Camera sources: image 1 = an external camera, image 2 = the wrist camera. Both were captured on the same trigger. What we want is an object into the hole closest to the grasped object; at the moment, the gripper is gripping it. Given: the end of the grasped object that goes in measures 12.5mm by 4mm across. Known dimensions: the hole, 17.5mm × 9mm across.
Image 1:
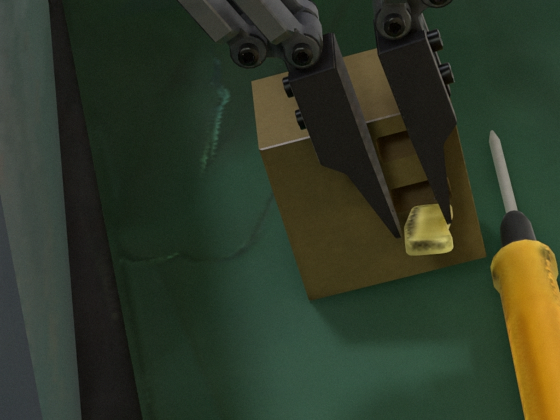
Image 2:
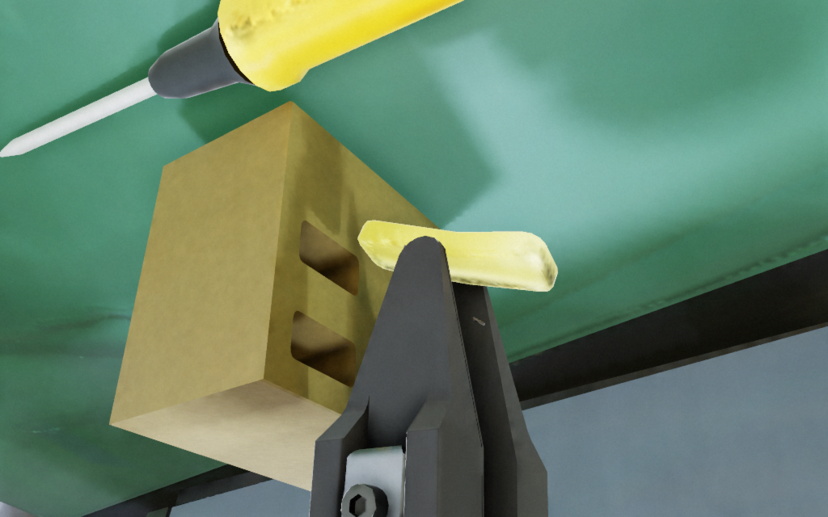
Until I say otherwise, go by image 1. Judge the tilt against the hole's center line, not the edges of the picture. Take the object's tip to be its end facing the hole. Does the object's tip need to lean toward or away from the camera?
It needs to lean toward the camera.

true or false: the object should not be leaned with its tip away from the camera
true

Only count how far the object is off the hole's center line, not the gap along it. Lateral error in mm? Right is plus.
2 mm

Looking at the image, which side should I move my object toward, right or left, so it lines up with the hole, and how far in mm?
Left, 2 mm

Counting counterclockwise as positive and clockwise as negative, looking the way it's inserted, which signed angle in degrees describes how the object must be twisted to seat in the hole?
5.6°

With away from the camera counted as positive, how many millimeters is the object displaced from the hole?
-1 mm

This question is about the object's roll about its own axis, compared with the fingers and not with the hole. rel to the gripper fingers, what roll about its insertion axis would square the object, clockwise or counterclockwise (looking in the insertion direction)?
counterclockwise

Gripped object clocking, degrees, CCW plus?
-10.8°

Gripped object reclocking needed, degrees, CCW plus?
+10.8°

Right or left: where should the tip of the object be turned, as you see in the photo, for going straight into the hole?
left

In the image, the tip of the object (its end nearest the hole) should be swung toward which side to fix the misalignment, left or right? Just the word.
left
